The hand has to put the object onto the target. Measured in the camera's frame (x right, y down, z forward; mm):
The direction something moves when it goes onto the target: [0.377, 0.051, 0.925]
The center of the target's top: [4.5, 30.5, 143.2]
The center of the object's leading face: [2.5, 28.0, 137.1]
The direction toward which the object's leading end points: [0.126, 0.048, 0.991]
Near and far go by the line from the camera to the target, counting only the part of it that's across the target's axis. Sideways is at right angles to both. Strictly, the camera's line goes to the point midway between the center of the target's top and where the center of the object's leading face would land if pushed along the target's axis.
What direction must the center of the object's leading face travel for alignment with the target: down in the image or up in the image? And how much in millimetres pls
1.8 mm down
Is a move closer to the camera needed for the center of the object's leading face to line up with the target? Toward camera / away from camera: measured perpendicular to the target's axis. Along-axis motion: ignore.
no
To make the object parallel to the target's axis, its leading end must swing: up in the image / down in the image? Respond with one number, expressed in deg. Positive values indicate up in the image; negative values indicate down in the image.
-6
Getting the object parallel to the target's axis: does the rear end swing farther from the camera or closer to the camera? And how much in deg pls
14° farther
